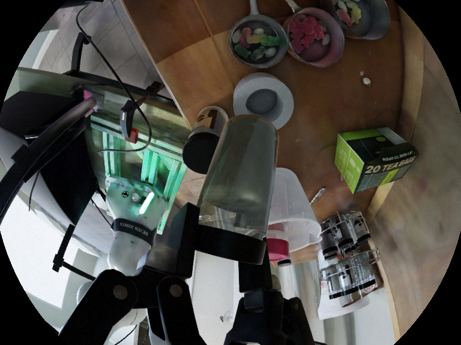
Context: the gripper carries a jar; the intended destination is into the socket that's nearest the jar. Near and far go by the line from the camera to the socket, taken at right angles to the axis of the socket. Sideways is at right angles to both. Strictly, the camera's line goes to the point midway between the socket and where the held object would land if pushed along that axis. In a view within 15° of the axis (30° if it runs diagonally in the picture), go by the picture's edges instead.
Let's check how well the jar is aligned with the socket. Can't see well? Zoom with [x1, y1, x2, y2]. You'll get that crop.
[180, 0, 430, 250]
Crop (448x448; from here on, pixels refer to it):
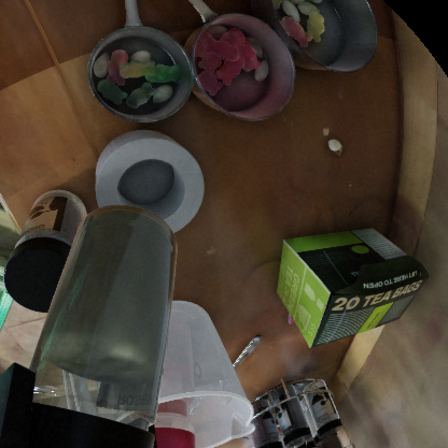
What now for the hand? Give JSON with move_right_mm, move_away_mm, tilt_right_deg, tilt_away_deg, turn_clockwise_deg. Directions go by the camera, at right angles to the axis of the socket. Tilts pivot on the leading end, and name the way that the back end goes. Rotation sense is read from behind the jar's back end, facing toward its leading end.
{"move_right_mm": 20.0, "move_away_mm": 9.5, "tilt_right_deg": 18, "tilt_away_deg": -12, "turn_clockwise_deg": 0}
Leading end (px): [127, 241]
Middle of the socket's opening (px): [151, 191]
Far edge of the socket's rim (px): [160, 220]
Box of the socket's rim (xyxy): [117, 159, 184, 222]
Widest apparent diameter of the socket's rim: 68 px
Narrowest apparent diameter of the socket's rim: 62 px
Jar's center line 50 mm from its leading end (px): [103, 346]
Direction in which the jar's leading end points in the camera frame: [0.23, -0.85, 0.48]
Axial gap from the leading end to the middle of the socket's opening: 68 mm
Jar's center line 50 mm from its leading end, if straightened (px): [140, 324]
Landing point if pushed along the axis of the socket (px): [117, 188]
